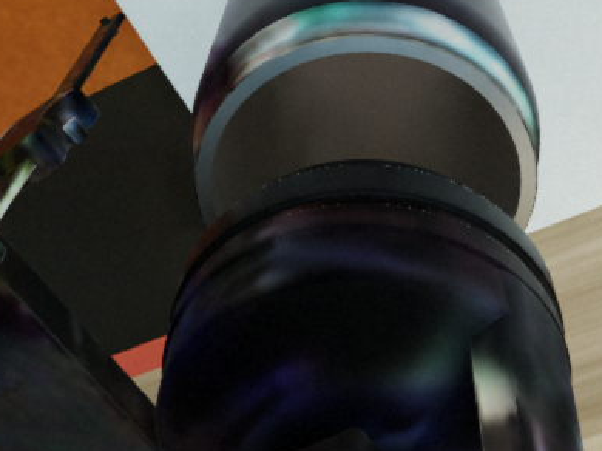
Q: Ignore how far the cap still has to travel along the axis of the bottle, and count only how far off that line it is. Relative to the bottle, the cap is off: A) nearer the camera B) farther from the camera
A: B

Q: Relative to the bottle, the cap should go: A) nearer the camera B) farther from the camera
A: A

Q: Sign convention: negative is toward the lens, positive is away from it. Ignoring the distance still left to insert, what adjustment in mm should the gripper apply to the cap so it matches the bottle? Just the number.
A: -13
